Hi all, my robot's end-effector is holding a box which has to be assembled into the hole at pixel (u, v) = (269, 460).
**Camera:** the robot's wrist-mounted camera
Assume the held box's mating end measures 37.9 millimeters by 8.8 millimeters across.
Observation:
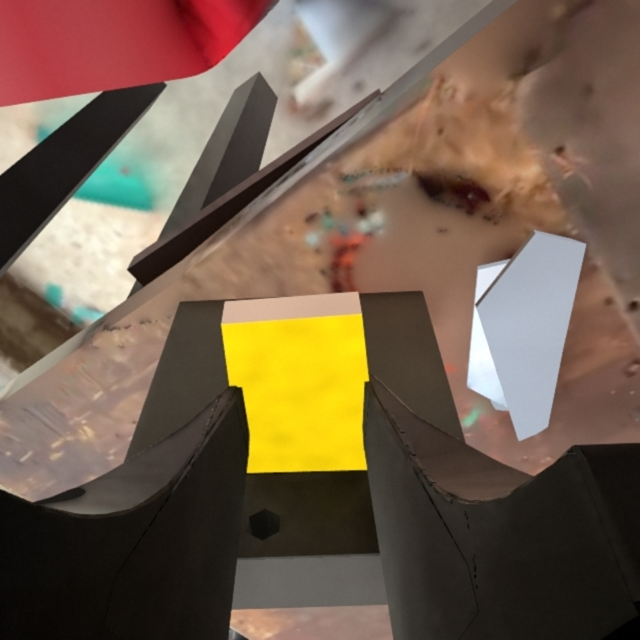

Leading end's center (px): (309, 458)
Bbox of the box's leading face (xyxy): [241, 444, 378, 472]
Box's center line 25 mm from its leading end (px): (309, 393)
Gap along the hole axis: 2.3 mm
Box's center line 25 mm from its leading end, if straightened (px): (303, 392)
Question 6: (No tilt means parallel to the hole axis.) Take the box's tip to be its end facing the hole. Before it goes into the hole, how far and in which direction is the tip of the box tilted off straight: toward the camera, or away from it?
2° away from the camera
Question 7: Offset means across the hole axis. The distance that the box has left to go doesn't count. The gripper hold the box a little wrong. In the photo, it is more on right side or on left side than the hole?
Right side
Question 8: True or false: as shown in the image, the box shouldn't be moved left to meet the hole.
False
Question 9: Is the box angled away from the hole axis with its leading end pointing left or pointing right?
Left
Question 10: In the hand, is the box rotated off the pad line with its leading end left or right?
Left
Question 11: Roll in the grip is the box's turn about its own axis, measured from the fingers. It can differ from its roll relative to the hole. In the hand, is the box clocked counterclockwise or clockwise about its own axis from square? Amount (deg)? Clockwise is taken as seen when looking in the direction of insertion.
Counterclockwise, 1°
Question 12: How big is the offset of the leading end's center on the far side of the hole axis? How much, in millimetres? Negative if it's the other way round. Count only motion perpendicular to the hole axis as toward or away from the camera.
-3.2
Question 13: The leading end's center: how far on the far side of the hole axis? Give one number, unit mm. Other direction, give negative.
-3.2
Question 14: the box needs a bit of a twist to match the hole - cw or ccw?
cw
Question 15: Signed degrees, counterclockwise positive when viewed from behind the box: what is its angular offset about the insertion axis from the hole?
+2
